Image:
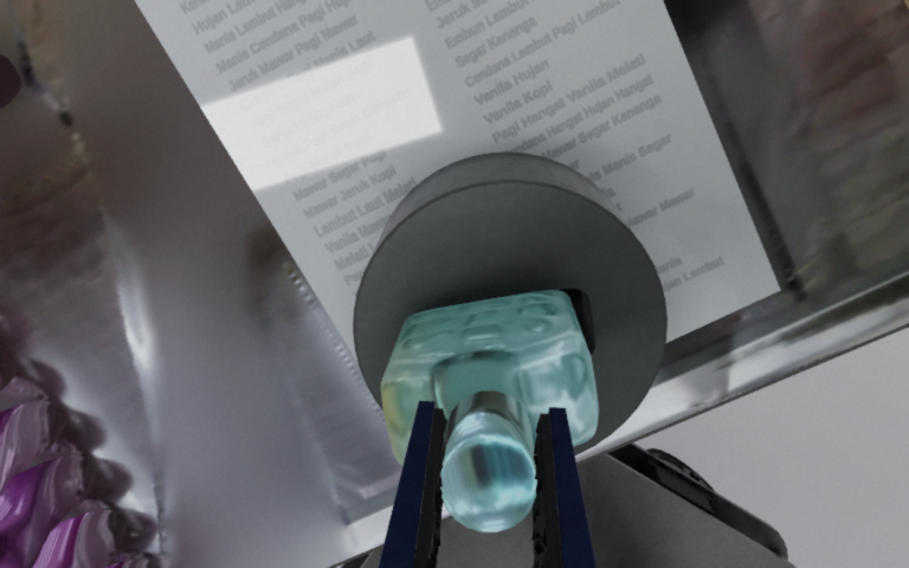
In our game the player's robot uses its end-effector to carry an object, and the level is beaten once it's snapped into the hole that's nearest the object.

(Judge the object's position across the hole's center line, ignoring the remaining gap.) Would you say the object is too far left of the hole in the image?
Yes
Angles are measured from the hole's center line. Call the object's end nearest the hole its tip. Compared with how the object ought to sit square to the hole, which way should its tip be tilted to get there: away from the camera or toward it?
Toward it
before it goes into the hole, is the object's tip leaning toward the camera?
no
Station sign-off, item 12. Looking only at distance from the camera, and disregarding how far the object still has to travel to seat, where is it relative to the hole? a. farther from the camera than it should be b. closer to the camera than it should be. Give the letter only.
b
